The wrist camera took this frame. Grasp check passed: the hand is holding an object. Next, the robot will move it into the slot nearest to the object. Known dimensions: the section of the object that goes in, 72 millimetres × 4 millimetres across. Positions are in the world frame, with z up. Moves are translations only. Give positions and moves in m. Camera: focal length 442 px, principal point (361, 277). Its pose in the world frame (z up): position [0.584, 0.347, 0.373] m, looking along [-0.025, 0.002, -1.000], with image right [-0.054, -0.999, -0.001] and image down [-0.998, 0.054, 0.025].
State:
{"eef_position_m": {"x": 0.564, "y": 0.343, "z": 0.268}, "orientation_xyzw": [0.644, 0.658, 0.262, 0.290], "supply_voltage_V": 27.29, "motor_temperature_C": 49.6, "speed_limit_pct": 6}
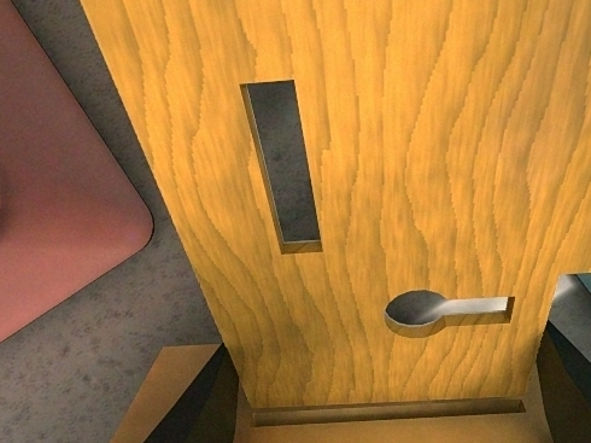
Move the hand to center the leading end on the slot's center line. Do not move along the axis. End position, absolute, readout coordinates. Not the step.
{"x": 0.563, "y": 0.343, "z": 0.270}
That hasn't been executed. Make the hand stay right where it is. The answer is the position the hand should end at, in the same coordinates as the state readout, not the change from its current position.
{"x": 0.564, "y": 0.343, "z": 0.268}
